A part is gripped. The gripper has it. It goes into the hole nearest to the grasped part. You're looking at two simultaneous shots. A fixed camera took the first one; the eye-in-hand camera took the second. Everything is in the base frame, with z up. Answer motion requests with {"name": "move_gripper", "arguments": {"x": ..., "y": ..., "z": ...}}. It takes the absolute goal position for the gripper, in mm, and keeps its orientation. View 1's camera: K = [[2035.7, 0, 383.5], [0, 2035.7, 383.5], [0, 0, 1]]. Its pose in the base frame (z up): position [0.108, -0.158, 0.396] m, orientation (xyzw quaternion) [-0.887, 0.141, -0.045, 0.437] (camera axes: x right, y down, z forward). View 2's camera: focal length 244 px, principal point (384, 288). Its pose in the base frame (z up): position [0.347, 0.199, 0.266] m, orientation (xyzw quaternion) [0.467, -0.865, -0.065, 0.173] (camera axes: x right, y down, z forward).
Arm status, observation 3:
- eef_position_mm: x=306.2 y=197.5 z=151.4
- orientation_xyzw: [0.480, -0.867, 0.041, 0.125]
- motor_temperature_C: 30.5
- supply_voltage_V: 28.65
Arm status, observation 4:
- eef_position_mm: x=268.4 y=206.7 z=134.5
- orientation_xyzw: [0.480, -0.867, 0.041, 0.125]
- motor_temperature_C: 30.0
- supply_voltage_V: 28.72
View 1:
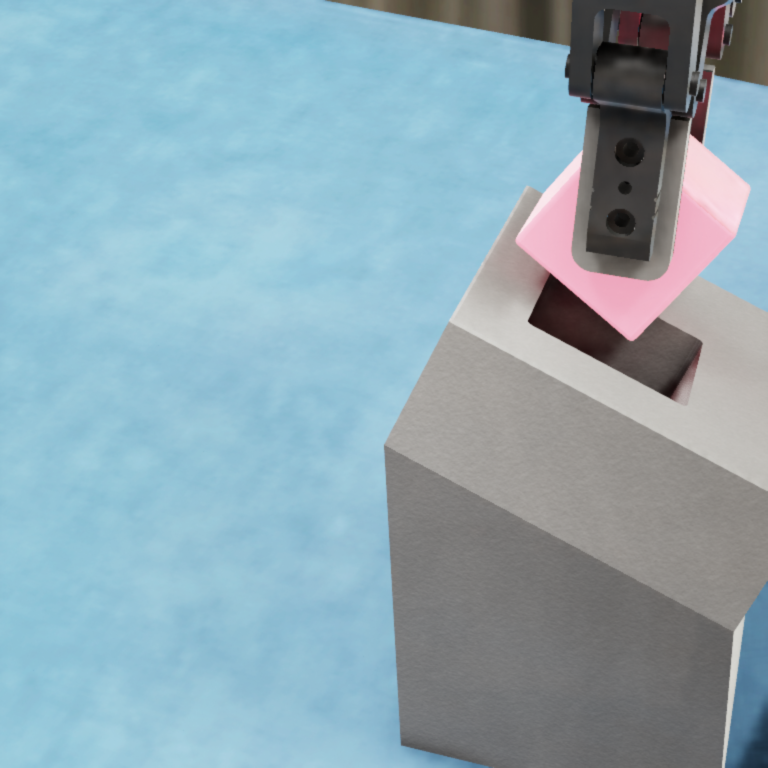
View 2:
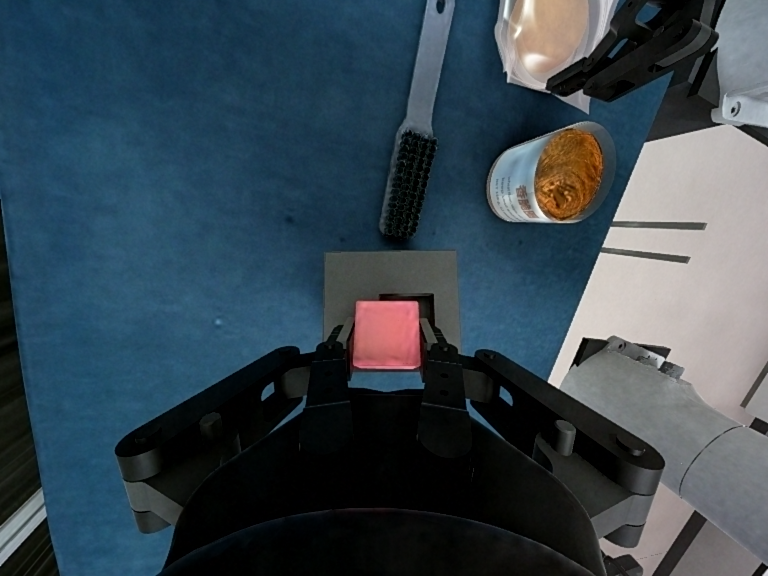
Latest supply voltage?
28.72 V
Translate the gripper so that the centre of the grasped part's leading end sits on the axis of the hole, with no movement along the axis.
{"name": "move_gripper", "arguments": {"x": 271.4, "y": 187.4, "z": 132.9}}
